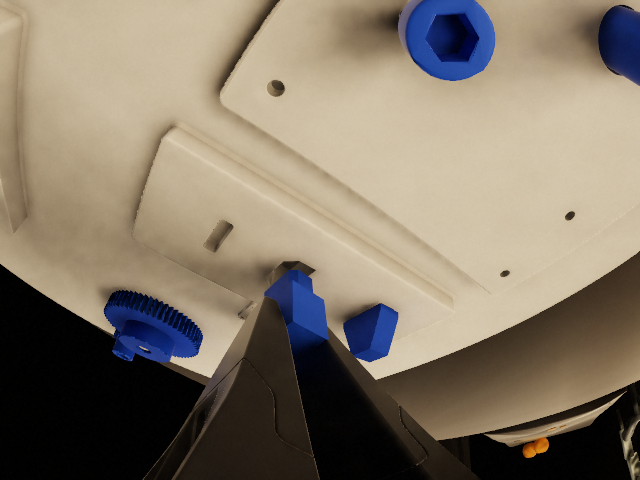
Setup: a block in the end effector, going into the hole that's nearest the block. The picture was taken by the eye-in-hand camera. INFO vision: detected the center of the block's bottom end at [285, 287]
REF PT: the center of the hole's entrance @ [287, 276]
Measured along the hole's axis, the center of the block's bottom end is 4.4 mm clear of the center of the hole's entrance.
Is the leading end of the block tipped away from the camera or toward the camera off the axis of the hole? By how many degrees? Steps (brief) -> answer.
If it were straight, the block would be seen about 56° from end-on
It's seen about 42° from end-on
Its back end leans 56 - 42 = 14° toward the camera, so its leading end points away from the camera
=> Away, 14 deg
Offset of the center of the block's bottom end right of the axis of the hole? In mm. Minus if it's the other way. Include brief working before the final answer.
Leading end at [285, 287], hole at [287, 276]
Gap along the axis ≈ 4.4 mm
Pushed straight in, it lands at [288, 276]
Its miss has a component of 0.4 px right
Scale that way ≈ 2.98 px/mm
Offset = 0.4 / 2.98 = 0.1 mm
=> 0.1
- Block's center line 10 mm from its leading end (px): [285, 309]
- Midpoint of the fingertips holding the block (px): [291, 317]
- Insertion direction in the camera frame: [0.09, -0.72, 0.69]
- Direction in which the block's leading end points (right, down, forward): [-0.07, -0.55, 0.83]
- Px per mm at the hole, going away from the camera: 1.7
